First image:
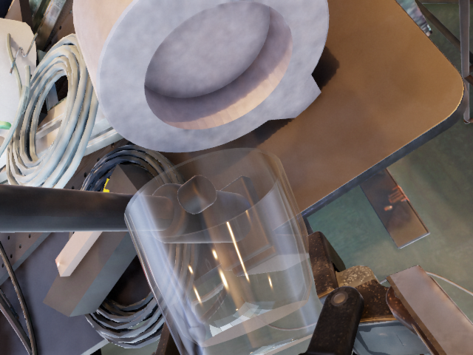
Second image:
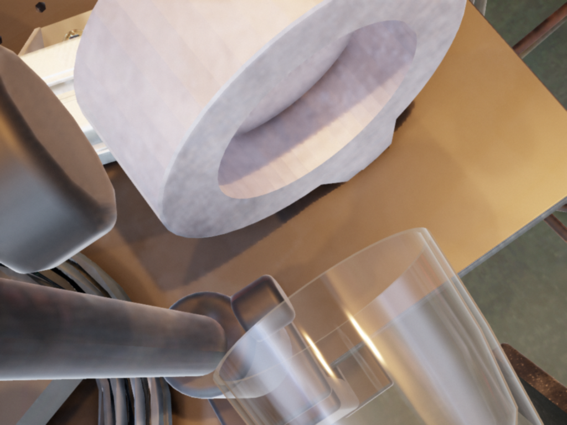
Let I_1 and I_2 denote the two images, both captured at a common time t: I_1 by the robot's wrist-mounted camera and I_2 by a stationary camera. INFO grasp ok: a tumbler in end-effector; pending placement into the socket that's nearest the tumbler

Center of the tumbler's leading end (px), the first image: [207, 198]
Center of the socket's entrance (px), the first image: [222, 75]
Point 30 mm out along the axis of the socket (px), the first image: [247, 119]
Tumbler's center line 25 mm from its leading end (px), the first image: [225, 246]
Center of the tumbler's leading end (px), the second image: [324, 309]
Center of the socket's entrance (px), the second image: [319, 115]
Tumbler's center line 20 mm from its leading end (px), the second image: [363, 365]
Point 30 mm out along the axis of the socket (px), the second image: [379, 185]
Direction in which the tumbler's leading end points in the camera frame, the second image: [-0.55, -0.77, 0.32]
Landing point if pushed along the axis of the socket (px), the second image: [228, 185]
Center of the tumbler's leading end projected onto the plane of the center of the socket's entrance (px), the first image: [172, 121]
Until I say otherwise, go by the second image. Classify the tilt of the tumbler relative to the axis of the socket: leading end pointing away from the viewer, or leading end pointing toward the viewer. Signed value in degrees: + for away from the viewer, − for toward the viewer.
1.6
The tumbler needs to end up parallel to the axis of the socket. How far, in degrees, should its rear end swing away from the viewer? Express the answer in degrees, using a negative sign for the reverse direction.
1.6
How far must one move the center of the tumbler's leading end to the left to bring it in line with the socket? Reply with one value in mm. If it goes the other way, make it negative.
-36.2
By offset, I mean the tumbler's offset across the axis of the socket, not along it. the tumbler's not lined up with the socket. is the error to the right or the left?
to the left
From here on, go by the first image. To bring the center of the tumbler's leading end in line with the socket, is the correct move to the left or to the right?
Right
